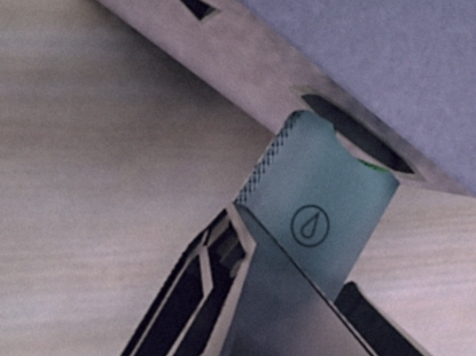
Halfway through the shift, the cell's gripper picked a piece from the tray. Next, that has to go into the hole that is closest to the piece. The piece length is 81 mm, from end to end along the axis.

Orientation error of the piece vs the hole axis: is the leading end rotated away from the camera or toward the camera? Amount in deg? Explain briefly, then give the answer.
If it were straight, the piece would be seen about 77° from end-on
It's seen about 72° from end-on
Its back end leans 77 - 72 = 5° toward the camera, so its leading end points away from the camera
=> Away, 5°
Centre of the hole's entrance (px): [358, 135]
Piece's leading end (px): [345, 148]
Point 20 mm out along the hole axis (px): [300, 223]
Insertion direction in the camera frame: [0.55, -0.83, 0.09]
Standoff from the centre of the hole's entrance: 3.8 mm
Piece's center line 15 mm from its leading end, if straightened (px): [301, 216]
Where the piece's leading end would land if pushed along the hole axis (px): [356, 131]
